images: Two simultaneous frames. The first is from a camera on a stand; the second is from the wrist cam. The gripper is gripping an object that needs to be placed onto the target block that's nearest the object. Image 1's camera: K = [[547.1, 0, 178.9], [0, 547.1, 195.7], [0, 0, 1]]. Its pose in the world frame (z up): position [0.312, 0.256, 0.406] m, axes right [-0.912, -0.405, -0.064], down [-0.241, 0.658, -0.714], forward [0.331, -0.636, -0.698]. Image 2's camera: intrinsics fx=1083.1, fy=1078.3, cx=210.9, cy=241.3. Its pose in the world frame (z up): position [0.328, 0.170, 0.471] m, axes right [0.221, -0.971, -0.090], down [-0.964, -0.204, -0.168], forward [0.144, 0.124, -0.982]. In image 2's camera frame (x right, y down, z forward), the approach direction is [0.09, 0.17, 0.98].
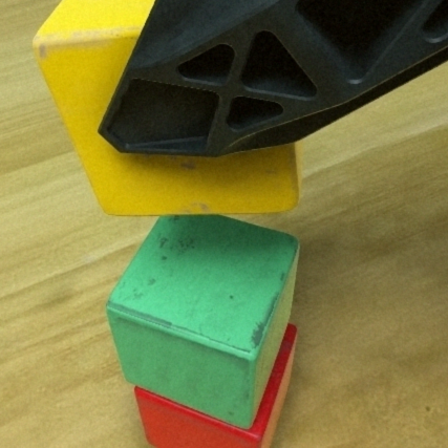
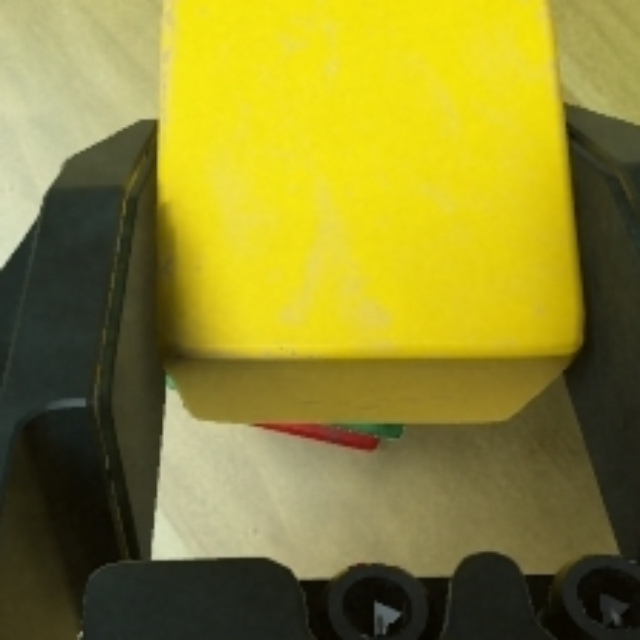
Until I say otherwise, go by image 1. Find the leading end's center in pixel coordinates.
(211, 154)

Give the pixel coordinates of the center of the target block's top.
(206, 268)

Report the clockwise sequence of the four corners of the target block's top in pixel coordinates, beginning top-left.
(168, 198), (302, 234), (255, 360), (100, 305)

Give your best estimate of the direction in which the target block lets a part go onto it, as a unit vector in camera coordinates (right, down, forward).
[0.06, 0.71, 0.70]

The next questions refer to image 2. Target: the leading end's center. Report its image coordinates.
(342, 273)

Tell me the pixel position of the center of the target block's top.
(306, 294)

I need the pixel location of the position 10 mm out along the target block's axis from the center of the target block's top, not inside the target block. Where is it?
(306, 286)

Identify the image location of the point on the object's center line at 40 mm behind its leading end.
(361, 155)

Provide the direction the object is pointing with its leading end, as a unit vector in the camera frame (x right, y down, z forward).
[0.07, 0.32, 0.95]

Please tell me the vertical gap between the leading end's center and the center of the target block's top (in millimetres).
35 mm

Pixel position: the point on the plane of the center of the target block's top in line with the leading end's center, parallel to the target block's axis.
(336, 302)

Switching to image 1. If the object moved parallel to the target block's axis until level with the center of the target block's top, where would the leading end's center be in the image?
(214, 254)

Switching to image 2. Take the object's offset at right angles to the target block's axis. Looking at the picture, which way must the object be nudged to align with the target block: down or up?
Up

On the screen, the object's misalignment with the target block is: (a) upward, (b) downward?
(b) downward

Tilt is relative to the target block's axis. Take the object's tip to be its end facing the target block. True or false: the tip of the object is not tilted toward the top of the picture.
True

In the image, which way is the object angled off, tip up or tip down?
Tip down

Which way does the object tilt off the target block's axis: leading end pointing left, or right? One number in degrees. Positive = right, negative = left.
-1.2

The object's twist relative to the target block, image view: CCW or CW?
CCW
